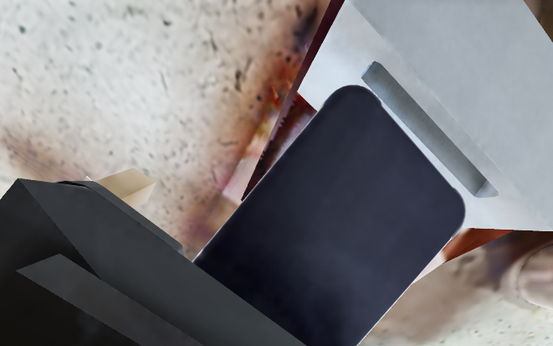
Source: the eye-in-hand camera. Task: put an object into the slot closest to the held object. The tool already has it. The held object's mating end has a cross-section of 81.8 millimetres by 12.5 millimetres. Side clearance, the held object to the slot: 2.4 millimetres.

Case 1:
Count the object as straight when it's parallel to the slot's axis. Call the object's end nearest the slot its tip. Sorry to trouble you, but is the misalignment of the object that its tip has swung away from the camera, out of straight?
No
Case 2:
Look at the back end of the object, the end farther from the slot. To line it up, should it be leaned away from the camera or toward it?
Toward it
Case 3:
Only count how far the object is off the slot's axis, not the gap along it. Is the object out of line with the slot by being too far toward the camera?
Yes
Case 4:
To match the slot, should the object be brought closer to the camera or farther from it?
Farther
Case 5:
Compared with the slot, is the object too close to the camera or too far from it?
Too close
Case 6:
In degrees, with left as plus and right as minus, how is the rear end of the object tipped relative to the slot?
+4°
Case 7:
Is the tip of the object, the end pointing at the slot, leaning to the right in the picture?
Yes
